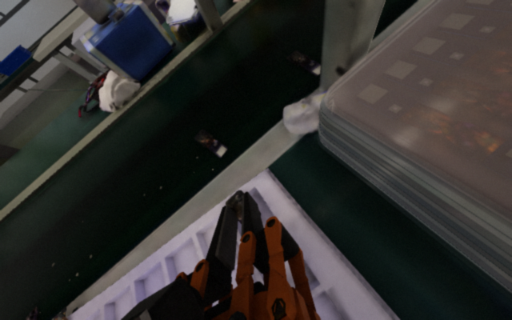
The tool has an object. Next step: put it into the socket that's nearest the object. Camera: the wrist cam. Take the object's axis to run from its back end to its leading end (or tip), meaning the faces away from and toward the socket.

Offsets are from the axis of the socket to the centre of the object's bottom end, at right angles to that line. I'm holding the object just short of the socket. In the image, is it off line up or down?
up

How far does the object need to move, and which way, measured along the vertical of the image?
6.6 mm toward the bottom

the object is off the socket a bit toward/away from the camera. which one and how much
away, 7.2 mm

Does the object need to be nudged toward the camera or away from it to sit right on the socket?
Toward it

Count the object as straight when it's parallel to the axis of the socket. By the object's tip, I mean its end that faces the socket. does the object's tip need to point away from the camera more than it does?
no

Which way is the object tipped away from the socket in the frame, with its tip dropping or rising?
rising

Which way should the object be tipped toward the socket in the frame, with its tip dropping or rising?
dropping

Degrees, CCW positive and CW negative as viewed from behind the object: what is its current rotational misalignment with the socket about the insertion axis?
4°

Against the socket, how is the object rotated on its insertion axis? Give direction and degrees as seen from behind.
Anticlockwise 4°
